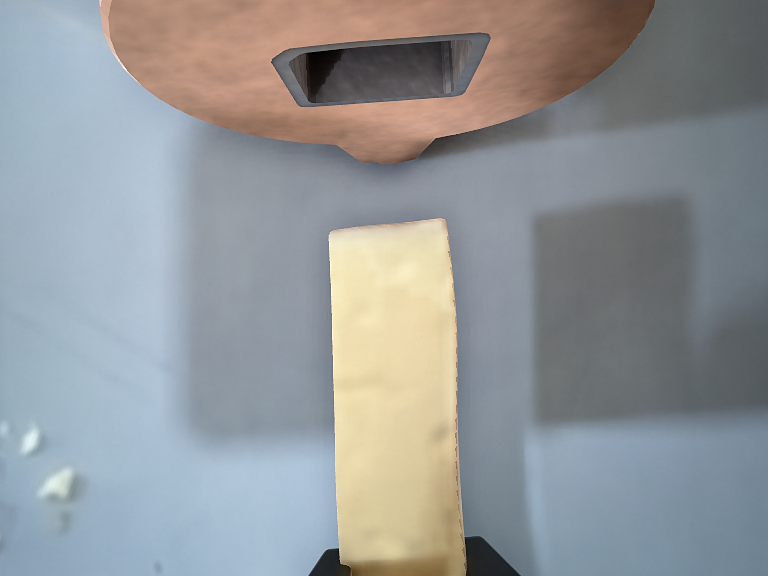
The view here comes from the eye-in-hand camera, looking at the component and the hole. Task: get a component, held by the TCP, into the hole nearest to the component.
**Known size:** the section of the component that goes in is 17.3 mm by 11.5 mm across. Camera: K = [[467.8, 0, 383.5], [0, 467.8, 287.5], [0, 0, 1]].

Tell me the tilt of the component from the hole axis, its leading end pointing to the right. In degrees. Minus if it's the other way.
-1
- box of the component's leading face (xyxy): [324, 212, 448, 232]
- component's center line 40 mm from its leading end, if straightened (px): (407, 505)
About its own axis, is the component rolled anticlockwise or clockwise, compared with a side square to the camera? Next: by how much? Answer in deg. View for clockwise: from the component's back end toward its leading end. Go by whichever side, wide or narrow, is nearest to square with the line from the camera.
anticlockwise, 8°
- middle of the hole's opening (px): (380, 75)
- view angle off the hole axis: 67°
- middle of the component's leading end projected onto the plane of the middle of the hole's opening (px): (383, 106)
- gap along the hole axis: 16.2 mm
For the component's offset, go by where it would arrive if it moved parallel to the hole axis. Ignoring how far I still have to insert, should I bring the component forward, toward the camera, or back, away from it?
I should bring it forward.
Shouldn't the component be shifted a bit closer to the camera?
Yes
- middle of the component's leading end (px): (390, 223)
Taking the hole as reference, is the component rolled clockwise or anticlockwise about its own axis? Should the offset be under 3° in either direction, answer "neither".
anticlockwise
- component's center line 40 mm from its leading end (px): (411, 505)
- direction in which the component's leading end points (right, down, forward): [-0.07, -1.00, -0.01]
